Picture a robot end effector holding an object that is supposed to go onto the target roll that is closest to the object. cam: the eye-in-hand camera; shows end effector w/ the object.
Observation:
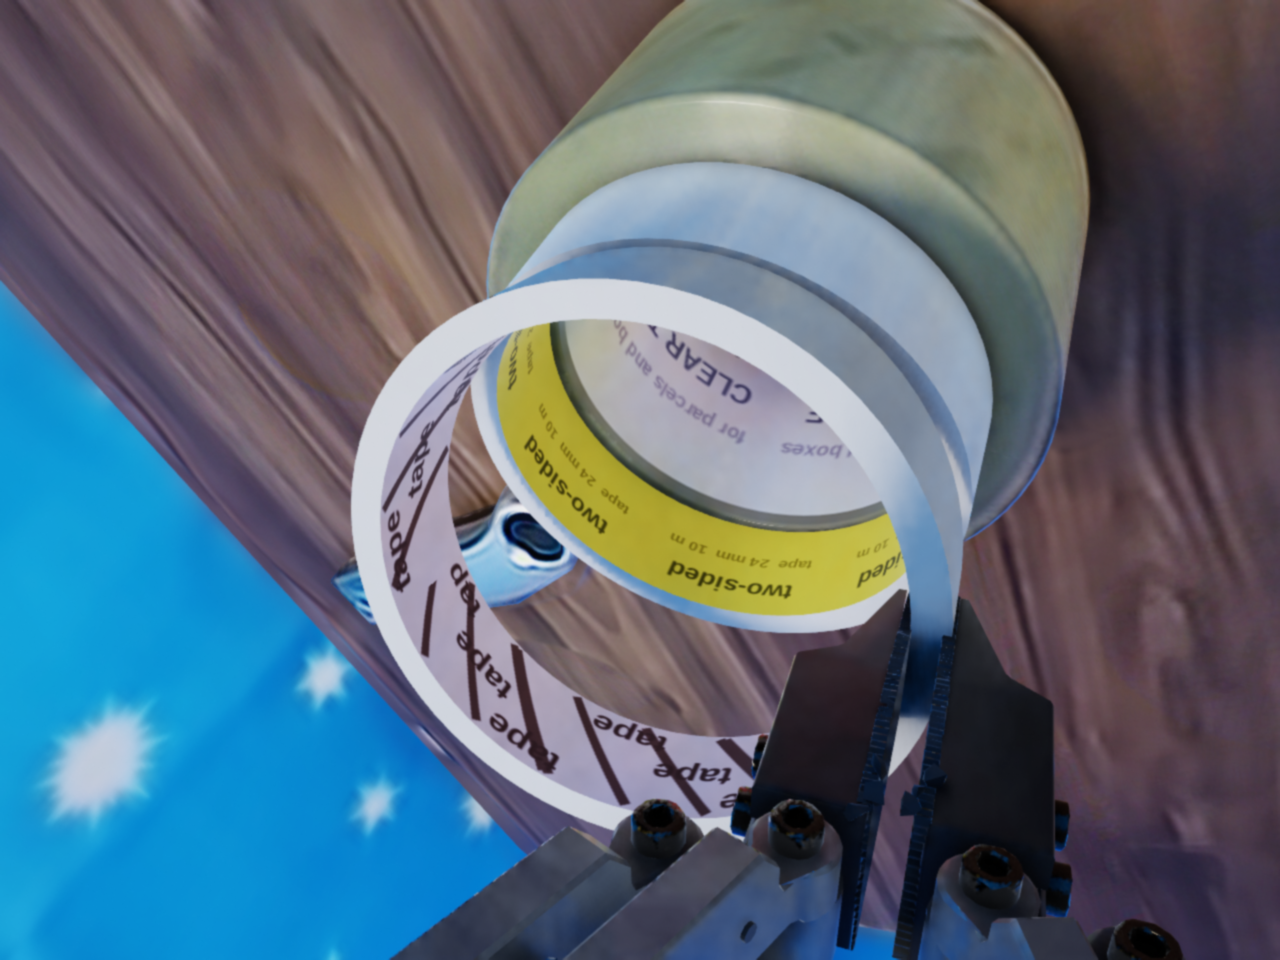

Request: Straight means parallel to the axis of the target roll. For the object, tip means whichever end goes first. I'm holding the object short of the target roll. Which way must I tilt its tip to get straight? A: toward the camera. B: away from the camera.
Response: A
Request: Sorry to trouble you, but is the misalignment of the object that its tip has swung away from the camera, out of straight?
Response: Yes
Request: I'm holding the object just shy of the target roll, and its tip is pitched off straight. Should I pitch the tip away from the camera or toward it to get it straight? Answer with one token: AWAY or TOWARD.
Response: TOWARD
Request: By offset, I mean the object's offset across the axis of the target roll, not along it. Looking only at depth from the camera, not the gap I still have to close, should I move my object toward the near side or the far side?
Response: Toward the far side.
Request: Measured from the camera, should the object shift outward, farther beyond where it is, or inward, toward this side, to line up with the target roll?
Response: Outward
